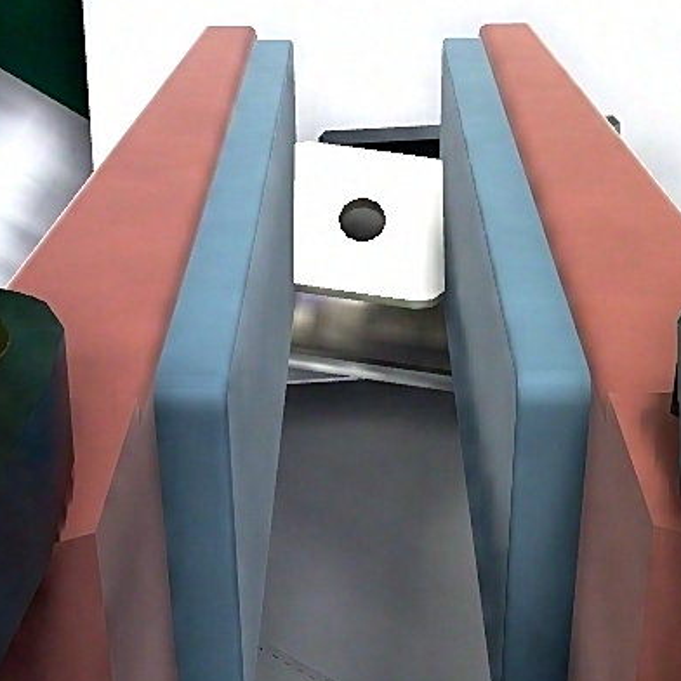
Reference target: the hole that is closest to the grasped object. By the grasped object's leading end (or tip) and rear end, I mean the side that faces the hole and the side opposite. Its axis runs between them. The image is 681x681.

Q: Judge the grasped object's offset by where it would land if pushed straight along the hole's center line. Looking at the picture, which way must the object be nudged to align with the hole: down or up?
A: Up
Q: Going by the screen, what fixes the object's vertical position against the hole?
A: Bring it higher
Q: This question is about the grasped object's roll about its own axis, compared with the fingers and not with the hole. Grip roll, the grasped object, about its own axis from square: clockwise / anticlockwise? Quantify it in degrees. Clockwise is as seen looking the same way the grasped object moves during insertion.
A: 9° clockwise
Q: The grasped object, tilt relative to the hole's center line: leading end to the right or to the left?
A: Right
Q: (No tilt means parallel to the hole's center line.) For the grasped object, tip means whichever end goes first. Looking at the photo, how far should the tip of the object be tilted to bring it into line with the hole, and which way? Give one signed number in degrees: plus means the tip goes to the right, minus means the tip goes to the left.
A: -3°
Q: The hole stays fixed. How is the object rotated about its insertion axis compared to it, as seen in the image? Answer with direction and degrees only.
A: clockwise 13 degrees
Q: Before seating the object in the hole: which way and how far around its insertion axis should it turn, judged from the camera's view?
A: counterclockwise 13°
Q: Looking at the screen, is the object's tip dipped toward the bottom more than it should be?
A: Yes
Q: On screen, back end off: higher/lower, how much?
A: Higher, 16°
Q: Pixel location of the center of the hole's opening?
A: [475, 214]
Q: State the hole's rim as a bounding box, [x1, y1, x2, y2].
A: [318, 114, 630, 315]
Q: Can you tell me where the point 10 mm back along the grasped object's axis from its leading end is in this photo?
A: [347, 251]
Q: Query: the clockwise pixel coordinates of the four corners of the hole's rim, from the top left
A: [318, 131], [619, 114], [630, 297], [329, 315]
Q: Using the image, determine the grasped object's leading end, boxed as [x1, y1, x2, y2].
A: [185, 192, 509, 396]
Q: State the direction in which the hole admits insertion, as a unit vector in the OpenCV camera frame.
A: [-0.05, 0.00, 1.00]
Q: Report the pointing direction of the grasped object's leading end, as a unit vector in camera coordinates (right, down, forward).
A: [0.01, 0.28, 0.96]
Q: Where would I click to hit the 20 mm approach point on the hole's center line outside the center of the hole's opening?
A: [510, 186]
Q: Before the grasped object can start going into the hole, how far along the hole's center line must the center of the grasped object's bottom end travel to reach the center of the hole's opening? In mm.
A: Hard to tell when looking along the axis: about 2 to 16 mm. A look from the side would help.
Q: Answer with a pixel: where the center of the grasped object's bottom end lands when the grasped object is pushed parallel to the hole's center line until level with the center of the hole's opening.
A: [345, 295]
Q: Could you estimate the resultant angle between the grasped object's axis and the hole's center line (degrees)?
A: 17
